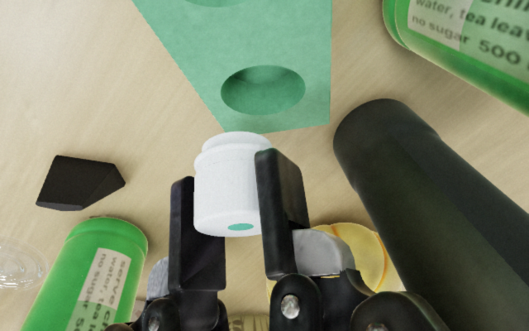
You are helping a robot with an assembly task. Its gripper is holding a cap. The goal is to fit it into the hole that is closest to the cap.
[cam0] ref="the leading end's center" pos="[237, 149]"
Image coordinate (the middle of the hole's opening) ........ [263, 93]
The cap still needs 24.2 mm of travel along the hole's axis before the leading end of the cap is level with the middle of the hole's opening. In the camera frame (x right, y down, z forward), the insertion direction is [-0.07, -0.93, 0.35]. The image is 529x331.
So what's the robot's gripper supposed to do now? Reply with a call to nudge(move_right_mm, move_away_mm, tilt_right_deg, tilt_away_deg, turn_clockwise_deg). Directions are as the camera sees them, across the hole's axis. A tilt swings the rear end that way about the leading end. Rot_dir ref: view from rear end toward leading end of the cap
nudge(11.1, 0.5, -1, 5, 0)
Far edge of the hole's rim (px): [262, 115]
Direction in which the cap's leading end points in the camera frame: [-0.08, -0.90, 0.44]
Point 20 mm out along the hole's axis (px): [266, 138]
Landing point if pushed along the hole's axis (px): [235, 94]
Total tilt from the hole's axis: 5°
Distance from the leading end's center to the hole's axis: 11 mm
